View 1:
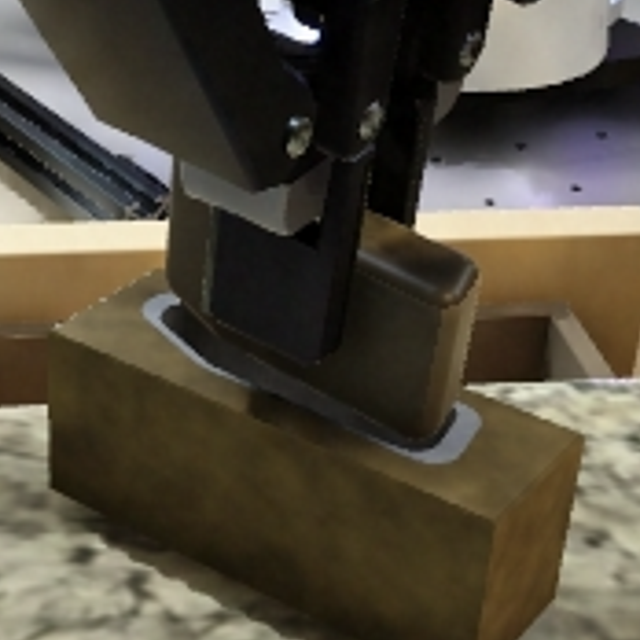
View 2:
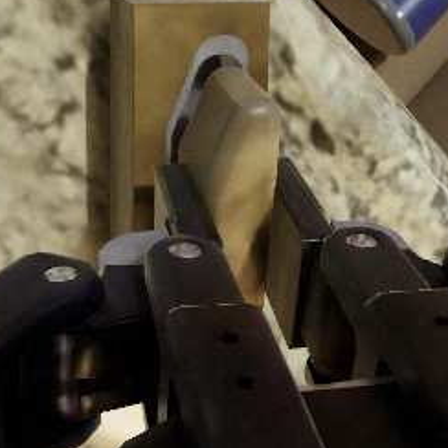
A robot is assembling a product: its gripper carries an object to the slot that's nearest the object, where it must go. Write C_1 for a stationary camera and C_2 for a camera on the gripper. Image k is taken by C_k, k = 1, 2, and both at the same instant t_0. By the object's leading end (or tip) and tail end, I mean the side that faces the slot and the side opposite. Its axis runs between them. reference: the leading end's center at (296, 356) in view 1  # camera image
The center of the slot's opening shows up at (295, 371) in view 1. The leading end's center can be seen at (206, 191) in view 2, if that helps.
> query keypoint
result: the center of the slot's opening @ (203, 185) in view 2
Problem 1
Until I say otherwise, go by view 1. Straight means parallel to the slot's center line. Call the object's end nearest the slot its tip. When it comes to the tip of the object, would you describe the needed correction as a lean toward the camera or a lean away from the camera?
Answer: Toward
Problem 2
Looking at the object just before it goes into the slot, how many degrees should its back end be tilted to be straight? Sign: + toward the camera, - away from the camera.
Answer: -7°
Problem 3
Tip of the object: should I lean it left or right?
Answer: Right.
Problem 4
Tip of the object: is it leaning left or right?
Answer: Left.
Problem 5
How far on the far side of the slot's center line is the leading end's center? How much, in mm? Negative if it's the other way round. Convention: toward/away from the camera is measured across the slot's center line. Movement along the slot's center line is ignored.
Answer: 0
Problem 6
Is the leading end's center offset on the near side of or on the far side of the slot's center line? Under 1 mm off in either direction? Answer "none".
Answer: none
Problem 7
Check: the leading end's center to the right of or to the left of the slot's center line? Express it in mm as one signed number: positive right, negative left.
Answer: 0
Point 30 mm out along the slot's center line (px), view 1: (308, 200)
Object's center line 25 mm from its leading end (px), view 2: (230, 243)
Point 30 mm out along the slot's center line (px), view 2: (245, 232)
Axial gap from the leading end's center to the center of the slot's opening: 3 mm
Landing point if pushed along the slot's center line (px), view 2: (202, 187)
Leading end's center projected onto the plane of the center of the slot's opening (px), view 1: (295, 373)
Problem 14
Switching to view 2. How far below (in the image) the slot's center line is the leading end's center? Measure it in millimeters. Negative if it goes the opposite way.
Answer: 0
